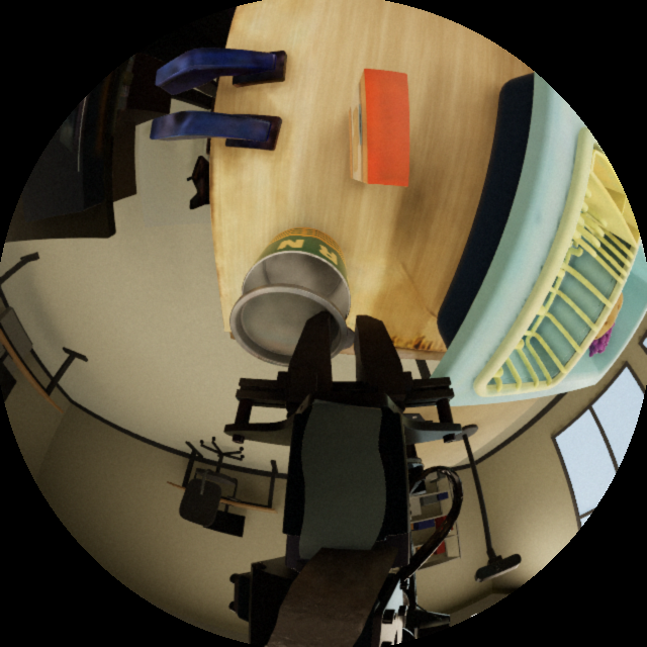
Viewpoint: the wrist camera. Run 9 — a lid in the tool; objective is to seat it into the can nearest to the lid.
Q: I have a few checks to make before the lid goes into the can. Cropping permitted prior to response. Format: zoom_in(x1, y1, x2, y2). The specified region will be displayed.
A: zoom_in(170, 210, 380, 420)
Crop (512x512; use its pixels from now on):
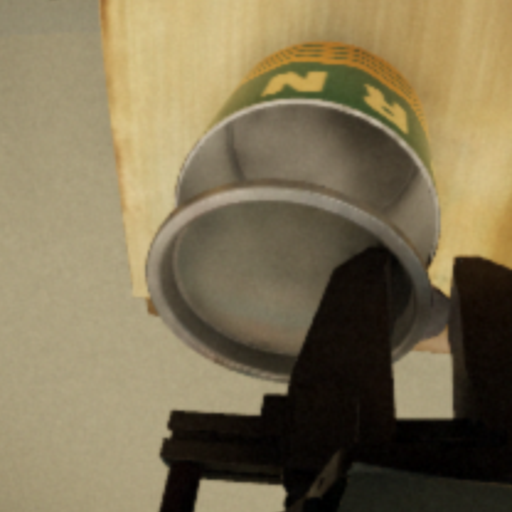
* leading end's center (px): (289, 277)
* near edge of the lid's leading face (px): (312, 181)
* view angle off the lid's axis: 47°
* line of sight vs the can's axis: 34°
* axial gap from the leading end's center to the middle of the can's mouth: 6.4 mm
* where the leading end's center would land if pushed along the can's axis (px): (293, 261)
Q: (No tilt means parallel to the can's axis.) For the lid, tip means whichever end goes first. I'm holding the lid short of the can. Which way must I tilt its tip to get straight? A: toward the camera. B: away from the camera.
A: B
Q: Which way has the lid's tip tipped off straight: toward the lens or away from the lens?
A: Toward the lens, by 8°.
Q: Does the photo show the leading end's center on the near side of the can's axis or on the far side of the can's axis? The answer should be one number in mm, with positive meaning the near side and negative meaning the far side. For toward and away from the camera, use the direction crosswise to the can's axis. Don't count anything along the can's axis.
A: -10.5
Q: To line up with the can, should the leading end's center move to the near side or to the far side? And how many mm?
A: near side, 10.5 mm
